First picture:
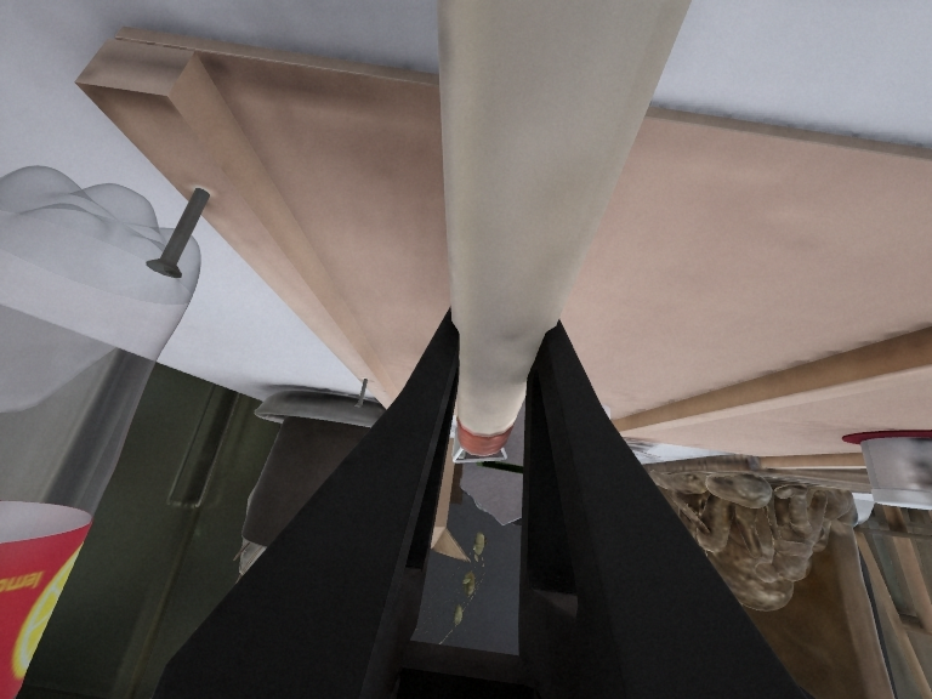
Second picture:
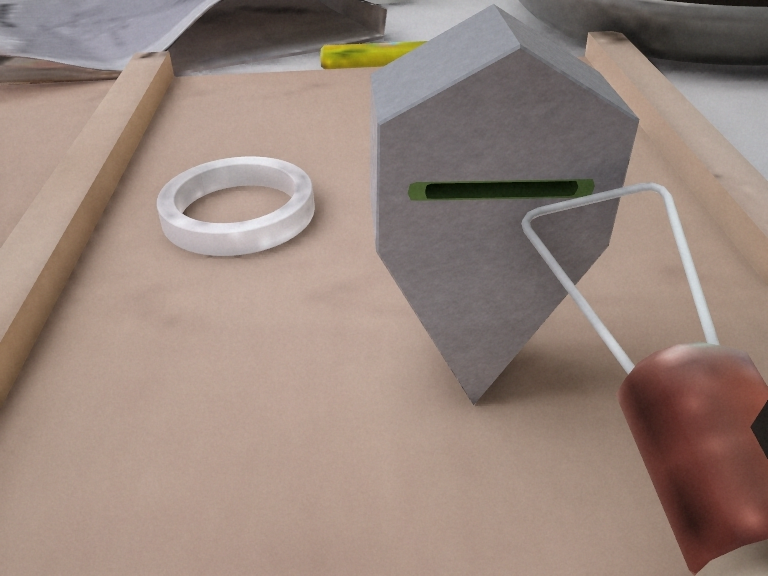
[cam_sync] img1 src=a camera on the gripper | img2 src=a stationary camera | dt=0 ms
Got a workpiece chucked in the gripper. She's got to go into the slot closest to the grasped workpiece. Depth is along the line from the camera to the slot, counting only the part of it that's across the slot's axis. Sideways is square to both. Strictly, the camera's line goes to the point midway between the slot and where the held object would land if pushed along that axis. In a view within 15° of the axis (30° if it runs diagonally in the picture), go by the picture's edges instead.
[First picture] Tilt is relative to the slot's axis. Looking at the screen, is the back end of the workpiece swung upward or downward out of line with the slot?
upward
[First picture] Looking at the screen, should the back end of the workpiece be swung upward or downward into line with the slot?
downward
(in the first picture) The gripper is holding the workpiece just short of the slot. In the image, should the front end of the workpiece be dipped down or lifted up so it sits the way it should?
up
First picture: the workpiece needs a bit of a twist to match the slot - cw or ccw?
cw
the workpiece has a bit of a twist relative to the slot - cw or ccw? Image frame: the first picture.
ccw
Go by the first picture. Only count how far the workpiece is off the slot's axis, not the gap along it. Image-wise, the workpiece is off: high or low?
High
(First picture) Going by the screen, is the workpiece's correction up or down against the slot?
The correction is down on the screen.
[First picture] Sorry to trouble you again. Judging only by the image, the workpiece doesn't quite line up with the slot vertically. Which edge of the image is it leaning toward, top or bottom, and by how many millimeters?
Top, 4.3 mm
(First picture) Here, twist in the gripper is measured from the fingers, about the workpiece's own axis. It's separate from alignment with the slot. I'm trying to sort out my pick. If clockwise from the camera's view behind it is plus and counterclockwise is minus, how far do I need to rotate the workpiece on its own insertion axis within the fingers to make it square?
10°
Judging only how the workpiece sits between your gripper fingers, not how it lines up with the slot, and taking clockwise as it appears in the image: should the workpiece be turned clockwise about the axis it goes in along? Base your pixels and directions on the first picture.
Yes
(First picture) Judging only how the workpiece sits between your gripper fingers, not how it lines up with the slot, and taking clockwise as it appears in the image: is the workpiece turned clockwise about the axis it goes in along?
No
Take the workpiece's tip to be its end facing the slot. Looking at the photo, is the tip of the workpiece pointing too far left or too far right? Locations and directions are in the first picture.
It's pointing too far right.
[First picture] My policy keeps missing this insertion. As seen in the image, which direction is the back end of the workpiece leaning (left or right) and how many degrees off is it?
Left, 2 degrees
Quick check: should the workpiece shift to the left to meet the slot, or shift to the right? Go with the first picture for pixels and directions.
It should shift to the right.
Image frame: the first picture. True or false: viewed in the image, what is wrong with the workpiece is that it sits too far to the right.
False
